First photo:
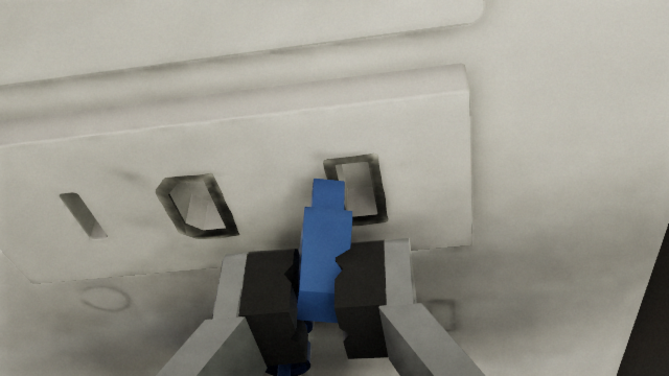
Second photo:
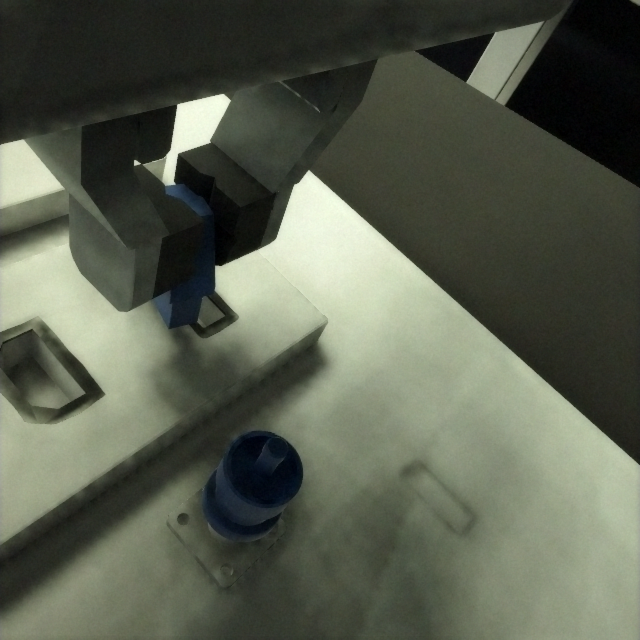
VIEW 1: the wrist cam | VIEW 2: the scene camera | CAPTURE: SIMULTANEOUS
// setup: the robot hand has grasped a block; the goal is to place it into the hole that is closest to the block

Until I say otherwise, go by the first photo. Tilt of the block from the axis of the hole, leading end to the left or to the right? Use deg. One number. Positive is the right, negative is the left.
+1
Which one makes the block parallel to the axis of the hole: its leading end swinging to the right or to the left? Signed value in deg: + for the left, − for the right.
+1
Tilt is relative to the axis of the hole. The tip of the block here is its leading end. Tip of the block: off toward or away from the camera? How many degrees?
Away, 4°
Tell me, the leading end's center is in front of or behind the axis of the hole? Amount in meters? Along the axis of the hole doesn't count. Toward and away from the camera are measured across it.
Behind, 0.001 m
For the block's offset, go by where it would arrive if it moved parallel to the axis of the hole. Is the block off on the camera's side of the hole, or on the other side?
the other side
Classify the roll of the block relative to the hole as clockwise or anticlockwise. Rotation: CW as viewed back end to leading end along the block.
Clockwise
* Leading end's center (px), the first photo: [324, 209]
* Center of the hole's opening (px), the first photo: [357, 192]
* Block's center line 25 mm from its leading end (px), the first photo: [320, 302]
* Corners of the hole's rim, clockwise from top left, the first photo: [333, 164], [368, 161], [378, 217], [347, 220]
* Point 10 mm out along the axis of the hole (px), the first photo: [357, 227]
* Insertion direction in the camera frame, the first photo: [0.01, -0.75, 0.66]
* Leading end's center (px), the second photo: [166, 295]
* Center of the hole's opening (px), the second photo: [188, 293]
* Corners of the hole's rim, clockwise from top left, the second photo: [149, 272], [174, 260], [227, 315], [203, 328]
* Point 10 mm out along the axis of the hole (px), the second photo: [196, 264]
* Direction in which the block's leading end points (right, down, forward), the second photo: [-0.29, 0.65, 0.70]
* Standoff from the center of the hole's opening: 0.004 m
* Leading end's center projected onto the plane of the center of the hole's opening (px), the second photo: [163, 306]
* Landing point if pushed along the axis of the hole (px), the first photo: [324, 195]
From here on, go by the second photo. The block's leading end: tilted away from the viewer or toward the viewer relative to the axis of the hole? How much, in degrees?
Toward, 3°
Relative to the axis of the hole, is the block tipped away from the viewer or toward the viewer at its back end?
Away
